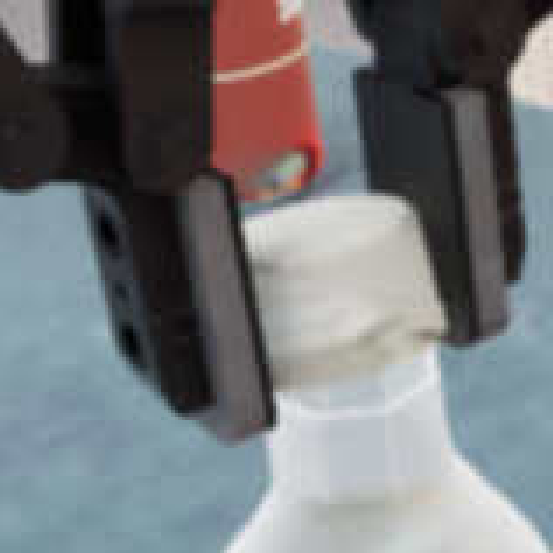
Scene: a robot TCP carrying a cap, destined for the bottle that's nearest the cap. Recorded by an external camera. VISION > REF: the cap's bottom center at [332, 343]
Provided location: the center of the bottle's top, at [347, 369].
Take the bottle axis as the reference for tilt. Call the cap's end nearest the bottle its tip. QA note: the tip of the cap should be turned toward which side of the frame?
Left

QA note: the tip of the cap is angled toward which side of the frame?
Right

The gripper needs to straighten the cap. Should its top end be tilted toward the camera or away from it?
toward

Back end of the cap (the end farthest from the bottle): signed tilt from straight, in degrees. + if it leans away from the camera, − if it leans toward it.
10°

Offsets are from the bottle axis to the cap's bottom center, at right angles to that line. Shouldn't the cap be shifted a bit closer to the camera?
Yes

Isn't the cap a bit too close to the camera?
No
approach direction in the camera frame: [0.19, 0.94, 0.29]
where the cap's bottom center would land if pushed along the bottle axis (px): [335, 361]
